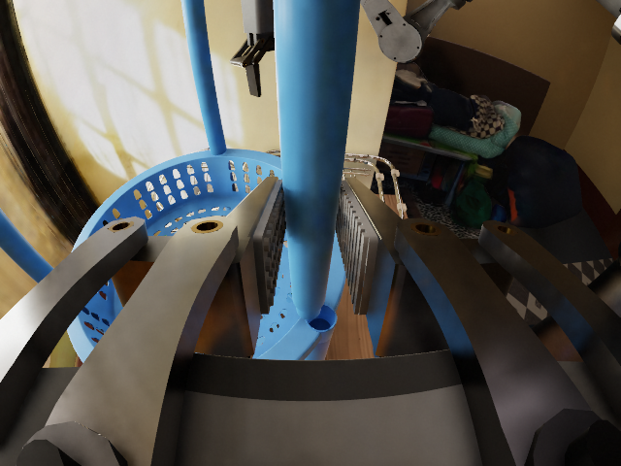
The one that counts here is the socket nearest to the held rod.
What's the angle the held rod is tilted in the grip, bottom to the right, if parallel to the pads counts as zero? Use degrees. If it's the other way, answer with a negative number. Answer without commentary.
+0.1

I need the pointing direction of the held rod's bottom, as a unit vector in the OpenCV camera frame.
[-0.02, 0.64, 0.77]

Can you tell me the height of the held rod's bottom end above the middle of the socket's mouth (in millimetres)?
2.1

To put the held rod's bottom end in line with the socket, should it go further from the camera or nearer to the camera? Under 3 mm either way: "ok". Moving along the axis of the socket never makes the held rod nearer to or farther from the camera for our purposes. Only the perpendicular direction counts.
nearer

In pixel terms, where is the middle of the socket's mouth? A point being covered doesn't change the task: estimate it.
x=320, y=317

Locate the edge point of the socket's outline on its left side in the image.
x=307, y=316

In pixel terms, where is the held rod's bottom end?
x=308, y=308

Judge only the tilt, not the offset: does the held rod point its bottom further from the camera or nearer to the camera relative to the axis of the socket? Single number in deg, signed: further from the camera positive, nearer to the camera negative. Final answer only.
0.0

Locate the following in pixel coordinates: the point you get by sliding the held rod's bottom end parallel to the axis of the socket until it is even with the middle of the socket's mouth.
x=308, y=310

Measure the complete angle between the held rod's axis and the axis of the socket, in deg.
0.1
